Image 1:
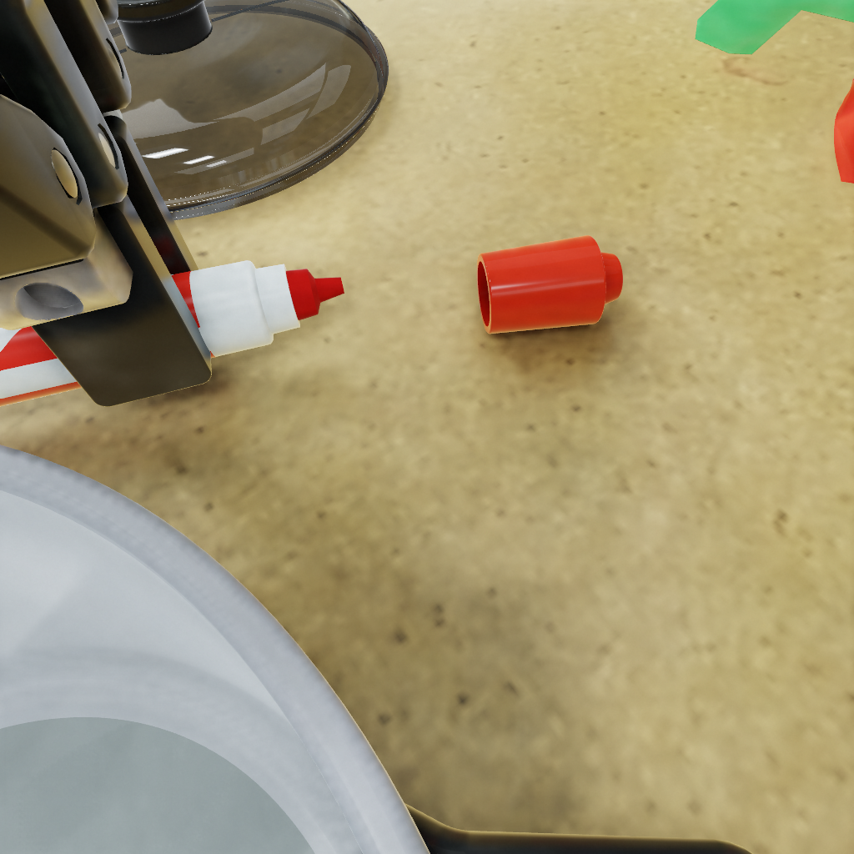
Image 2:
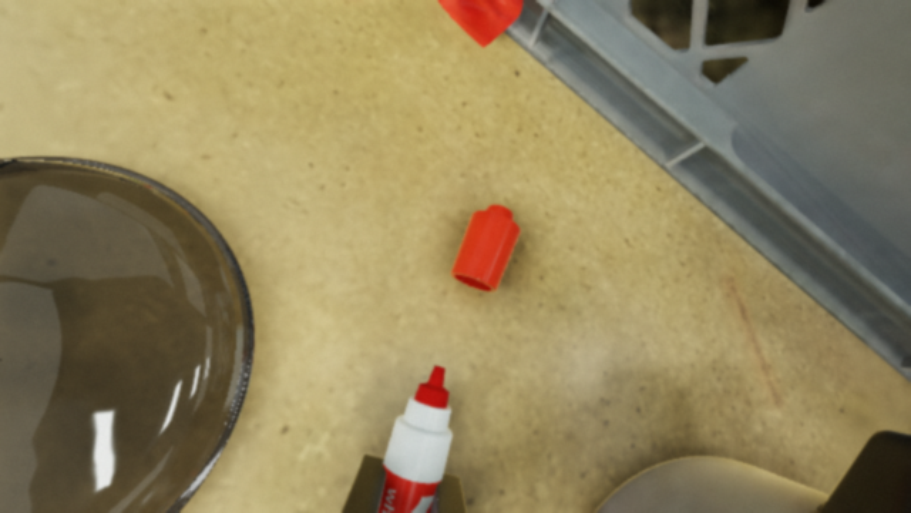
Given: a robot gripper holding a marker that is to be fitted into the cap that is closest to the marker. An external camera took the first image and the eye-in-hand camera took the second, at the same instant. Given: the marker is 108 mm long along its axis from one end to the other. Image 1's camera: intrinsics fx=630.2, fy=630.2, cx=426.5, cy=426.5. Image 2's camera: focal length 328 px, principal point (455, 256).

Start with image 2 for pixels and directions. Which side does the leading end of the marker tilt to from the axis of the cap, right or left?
Left

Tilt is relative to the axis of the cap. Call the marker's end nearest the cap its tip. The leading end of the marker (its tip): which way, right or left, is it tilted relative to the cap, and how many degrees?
Left, 7°

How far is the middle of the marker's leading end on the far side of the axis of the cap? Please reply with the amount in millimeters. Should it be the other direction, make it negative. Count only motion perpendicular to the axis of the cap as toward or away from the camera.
-6.6

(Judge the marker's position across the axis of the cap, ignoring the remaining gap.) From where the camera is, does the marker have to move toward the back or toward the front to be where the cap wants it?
back
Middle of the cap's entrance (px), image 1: (483, 294)
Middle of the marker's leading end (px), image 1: (342, 285)
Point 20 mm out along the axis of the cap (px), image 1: (387, 307)
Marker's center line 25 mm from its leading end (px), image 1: (215, 312)
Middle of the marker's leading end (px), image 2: (440, 366)
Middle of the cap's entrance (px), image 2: (472, 282)
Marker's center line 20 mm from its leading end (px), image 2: (420, 440)
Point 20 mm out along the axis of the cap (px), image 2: (450, 340)
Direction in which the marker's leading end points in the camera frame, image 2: [0.26, -0.93, 0.25]
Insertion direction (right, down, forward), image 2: [0.37, -0.89, 0.25]
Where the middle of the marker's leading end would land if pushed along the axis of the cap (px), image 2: (474, 278)
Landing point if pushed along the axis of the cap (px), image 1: (483, 266)
